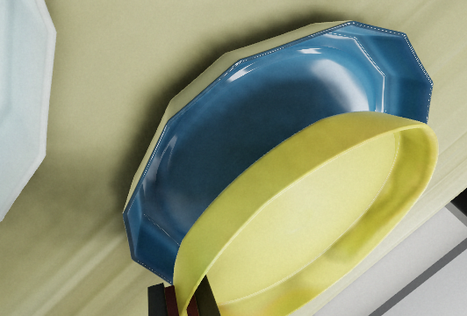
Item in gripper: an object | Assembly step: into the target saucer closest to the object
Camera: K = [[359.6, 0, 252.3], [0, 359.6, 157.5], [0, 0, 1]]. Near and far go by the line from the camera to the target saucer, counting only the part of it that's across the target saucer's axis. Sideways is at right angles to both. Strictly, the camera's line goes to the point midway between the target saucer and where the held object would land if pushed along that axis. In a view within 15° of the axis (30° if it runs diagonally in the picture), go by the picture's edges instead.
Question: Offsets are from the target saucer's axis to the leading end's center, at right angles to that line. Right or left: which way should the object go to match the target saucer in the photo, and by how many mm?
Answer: Right, 8 mm

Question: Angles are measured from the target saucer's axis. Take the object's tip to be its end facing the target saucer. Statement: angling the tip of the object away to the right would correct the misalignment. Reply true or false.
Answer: true

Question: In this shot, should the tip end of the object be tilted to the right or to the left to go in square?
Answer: It should be tilted to the right.

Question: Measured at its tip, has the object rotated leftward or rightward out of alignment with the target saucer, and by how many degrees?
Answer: Leftward, 4°

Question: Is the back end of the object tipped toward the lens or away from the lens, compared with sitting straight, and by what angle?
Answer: Away from the lens, 5°

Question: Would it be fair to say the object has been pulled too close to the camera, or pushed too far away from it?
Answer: pulled

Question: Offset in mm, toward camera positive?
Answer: 6 mm
